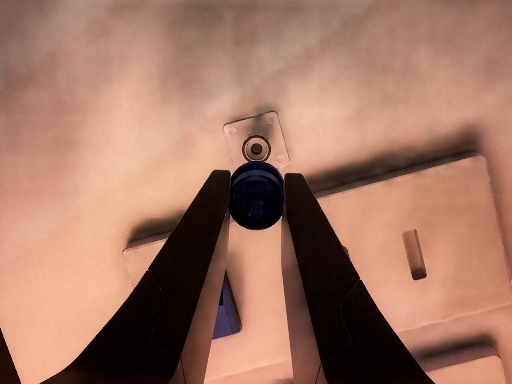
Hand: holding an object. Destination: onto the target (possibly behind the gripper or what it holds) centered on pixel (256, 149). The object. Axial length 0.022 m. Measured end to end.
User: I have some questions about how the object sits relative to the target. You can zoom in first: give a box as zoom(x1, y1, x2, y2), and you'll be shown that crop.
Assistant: zoom(180, 70, 330, 220)
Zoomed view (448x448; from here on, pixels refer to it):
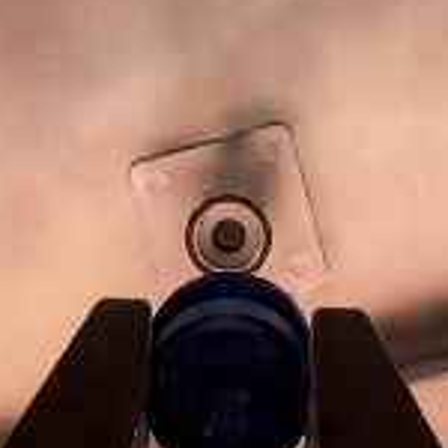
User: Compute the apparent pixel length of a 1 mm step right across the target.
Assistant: 10.4
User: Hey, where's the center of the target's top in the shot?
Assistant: (228, 238)
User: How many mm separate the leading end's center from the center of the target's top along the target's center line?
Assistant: Unclear from nearly end-on: roughly 8 to 25 mm. A side view would settle it.
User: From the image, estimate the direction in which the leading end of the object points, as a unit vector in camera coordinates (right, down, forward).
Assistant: [0.01, -0.24, 0.97]
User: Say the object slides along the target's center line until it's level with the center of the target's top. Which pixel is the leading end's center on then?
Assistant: (230, 318)
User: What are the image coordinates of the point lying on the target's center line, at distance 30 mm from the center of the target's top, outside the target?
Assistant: (227, 276)
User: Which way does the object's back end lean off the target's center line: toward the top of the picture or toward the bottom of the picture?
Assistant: down
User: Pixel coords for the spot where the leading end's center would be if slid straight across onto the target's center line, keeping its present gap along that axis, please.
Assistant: (227, 262)
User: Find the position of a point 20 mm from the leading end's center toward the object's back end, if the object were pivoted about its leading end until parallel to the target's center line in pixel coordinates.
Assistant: (228, 398)
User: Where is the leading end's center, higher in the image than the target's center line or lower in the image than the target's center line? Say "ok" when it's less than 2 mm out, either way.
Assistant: lower
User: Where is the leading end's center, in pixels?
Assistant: (229, 353)
